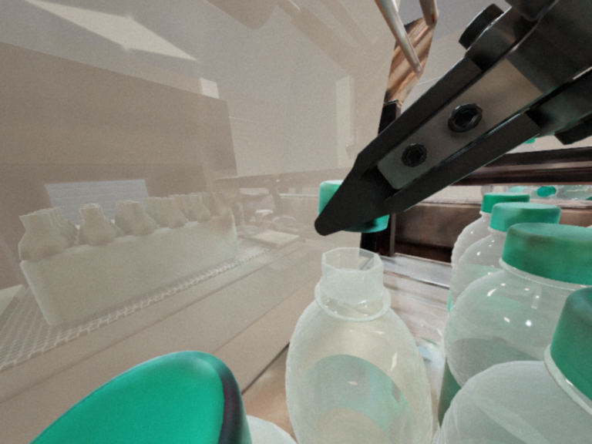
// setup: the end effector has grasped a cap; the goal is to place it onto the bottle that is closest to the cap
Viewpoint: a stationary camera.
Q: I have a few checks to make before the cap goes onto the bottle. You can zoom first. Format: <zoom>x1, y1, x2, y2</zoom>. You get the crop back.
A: <zoom>290, 200, 420, 330</zoom>
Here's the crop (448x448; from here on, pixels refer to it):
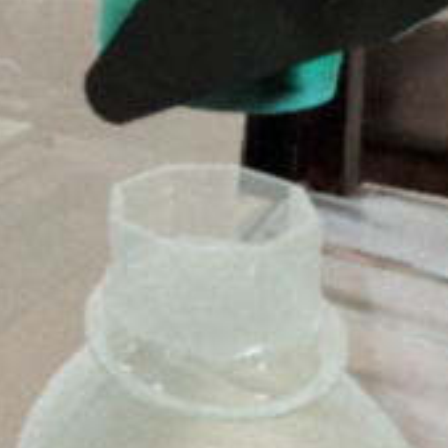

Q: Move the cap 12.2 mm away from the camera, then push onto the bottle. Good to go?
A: Not yet. That move goes the wrong way. Tilt the cap's top 7° left and 2° away from the camera, pivoting on its lower end. Shift the cap 12.2 mm towards the camera. Then guide it straight on.

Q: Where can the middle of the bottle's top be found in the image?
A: (208, 201)

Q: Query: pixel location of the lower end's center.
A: (209, 74)

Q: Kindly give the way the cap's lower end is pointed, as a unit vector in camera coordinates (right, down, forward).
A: [-0.02, 0.95, 0.30]

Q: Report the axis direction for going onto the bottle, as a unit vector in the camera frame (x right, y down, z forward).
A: [0.08, 0.97, 0.24]

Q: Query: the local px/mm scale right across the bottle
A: 8.5

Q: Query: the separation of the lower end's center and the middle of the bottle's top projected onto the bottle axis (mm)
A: 12.9

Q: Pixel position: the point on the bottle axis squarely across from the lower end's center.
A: (207, 100)

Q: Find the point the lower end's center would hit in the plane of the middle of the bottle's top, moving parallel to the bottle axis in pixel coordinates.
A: (209, 164)
